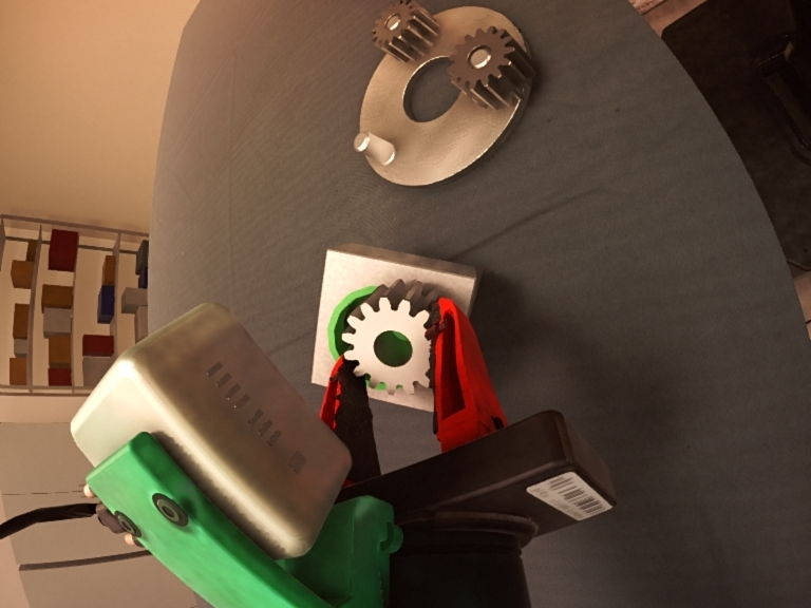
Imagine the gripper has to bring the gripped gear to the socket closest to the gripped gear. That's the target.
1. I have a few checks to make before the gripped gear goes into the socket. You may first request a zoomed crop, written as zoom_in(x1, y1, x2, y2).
zoom_in(280, 200, 530, 450)
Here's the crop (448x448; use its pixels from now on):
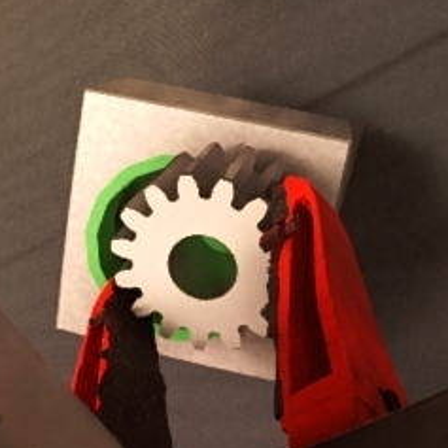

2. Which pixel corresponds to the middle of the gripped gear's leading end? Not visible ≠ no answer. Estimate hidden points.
(227, 224)

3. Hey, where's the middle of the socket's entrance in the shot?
(178, 251)

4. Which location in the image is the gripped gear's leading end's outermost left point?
(145, 218)

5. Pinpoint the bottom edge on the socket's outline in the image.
(179, 330)

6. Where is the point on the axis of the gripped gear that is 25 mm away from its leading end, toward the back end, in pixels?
(202, 266)

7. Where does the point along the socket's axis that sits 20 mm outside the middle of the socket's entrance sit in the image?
(159, 278)

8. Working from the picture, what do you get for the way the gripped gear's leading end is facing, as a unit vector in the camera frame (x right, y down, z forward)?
[0.22, -0.32, 0.92]

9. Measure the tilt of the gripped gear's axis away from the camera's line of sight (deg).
25°

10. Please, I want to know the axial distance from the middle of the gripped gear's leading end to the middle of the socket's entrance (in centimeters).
0.31 cm

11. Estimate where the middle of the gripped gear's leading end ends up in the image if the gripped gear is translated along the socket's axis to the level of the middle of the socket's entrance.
(229, 221)

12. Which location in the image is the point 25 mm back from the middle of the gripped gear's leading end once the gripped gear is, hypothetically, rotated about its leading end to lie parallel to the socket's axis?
(210, 256)

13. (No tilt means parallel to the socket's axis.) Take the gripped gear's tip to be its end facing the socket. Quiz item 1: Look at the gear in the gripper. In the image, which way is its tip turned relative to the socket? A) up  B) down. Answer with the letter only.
A

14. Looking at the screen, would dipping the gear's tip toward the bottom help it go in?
Yes

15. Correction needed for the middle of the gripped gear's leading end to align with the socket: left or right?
Left

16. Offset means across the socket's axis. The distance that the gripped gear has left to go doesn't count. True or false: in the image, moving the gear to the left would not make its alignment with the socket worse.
True

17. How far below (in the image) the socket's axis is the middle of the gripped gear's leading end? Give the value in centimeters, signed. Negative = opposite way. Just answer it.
-0.87

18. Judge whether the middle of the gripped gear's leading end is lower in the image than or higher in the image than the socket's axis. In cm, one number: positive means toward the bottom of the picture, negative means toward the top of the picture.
-0.87

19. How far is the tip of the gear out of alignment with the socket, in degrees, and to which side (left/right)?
4 degrees, right

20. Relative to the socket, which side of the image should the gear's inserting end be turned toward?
Left
